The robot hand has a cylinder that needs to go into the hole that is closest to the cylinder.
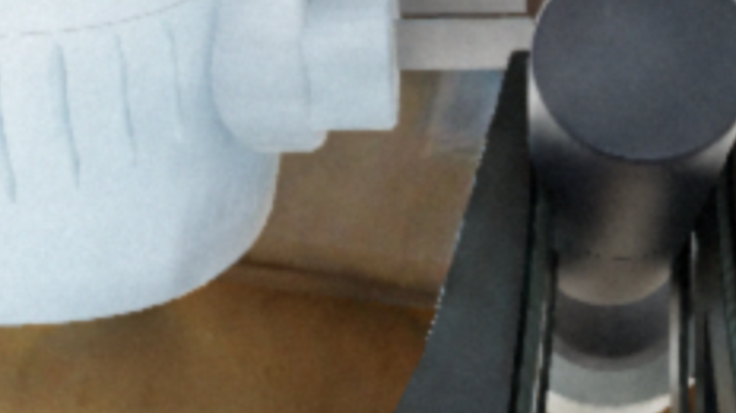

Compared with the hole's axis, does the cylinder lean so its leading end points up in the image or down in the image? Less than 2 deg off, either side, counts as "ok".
ok
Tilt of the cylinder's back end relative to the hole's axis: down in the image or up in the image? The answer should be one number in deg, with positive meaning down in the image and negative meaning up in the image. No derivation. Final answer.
+1
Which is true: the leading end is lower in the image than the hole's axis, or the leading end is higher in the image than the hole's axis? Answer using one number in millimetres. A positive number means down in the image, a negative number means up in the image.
-1.8
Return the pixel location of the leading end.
(607, 228)
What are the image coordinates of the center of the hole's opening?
(609, 283)
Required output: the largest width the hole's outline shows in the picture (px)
150
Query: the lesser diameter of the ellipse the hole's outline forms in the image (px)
147
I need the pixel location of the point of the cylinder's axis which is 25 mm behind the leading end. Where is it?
(622, 158)
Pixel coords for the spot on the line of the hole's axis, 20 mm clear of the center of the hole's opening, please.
(621, 240)
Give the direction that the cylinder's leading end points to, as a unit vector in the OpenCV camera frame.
[-0.09, 0.34, 0.94]
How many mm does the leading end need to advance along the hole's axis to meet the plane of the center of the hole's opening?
Can't tell exactly from nearly end-on: probably 6 to 23 mm. A side view would settle it.
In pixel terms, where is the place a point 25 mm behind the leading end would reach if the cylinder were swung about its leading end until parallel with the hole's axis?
(623, 155)
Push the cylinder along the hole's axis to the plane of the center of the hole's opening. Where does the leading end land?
(598, 268)
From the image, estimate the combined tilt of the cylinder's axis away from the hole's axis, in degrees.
1
